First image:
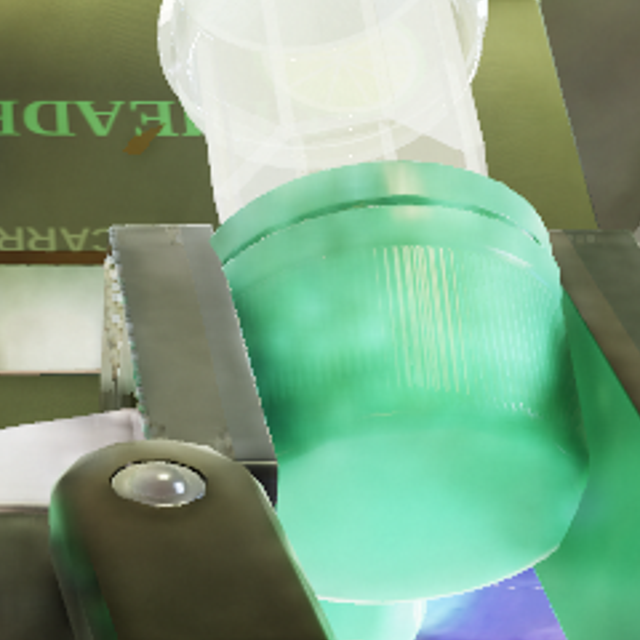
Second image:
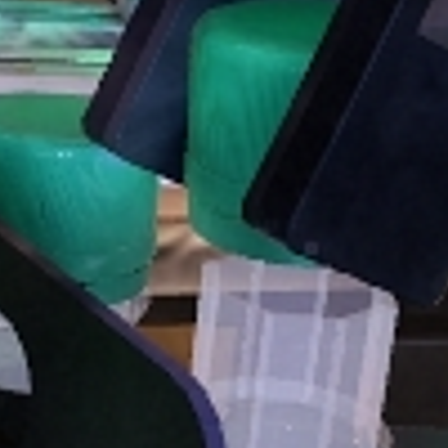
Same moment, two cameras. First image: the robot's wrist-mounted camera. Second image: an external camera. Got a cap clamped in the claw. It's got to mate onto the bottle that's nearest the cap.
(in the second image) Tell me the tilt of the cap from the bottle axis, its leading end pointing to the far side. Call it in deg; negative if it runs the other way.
3

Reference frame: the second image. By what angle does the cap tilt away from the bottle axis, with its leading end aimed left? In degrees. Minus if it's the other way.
-5

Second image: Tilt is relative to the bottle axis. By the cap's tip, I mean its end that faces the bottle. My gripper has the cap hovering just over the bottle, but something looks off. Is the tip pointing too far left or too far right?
Too far right.
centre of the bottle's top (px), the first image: (353, 206)
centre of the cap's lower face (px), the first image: (369, 271)
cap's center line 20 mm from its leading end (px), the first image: (401, 510)
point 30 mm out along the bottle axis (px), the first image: (413, 536)
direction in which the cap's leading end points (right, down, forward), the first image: [0.00, -0.82, 0.58]
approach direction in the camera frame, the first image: [-0.01, -0.76, 0.65]
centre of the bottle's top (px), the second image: (299, 284)
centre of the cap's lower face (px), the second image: (312, 222)
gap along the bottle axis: 7 mm
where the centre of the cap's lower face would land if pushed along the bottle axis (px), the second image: (303, 284)
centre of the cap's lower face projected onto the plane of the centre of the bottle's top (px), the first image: (357, 202)

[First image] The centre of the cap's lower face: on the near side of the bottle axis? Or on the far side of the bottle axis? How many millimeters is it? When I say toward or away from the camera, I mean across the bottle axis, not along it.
0 mm

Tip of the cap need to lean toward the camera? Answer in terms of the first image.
No

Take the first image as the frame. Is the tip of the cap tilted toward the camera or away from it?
toward
